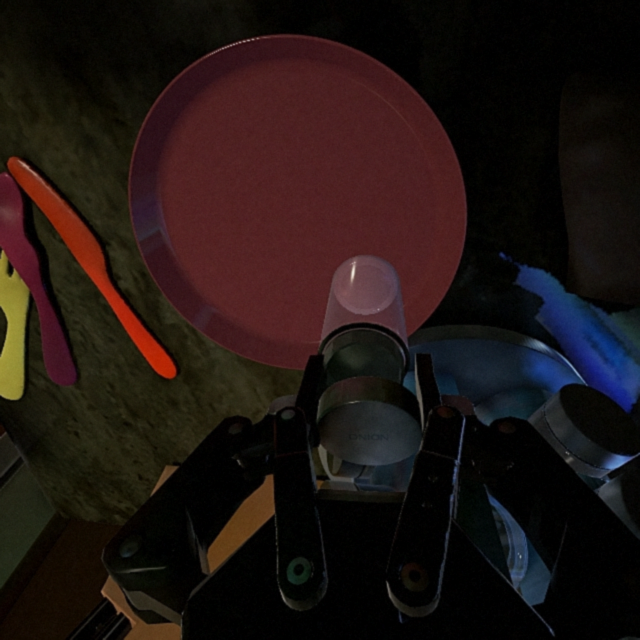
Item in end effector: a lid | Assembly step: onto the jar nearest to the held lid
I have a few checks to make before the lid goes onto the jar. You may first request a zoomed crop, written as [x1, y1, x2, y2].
[270, 320, 430, 480]
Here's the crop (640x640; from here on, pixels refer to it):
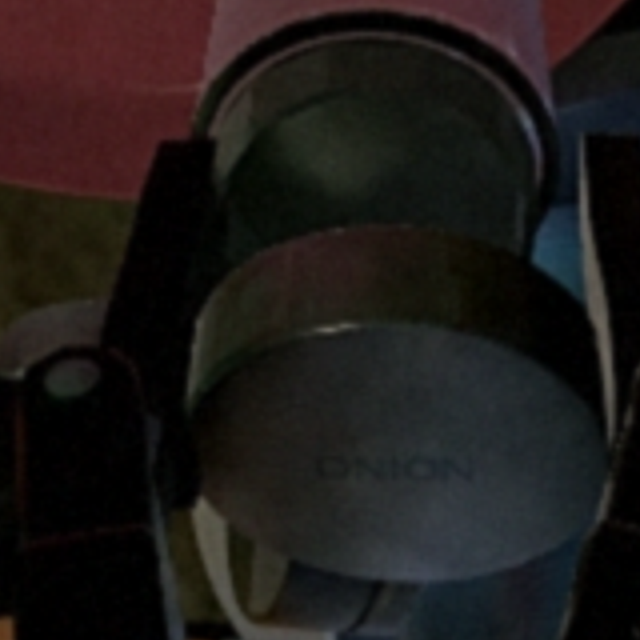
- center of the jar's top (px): (369, 223)
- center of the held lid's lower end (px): (394, 364)
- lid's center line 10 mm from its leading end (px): (393, 443)
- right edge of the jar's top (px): (540, 229)
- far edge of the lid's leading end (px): (391, 485)
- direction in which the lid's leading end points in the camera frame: [0.11, -0.62, 0.77]
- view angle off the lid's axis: 51°
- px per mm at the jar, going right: 9.0
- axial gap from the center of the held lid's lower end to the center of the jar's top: 13.9 mm
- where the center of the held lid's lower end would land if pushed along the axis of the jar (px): (395, 276)
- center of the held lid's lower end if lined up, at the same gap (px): (366, 310)
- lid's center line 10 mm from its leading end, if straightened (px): (394, 436)
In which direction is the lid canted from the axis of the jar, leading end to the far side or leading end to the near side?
near side
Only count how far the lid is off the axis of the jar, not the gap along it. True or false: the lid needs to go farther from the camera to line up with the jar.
False
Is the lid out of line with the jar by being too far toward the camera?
No
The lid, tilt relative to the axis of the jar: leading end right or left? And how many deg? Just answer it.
0°
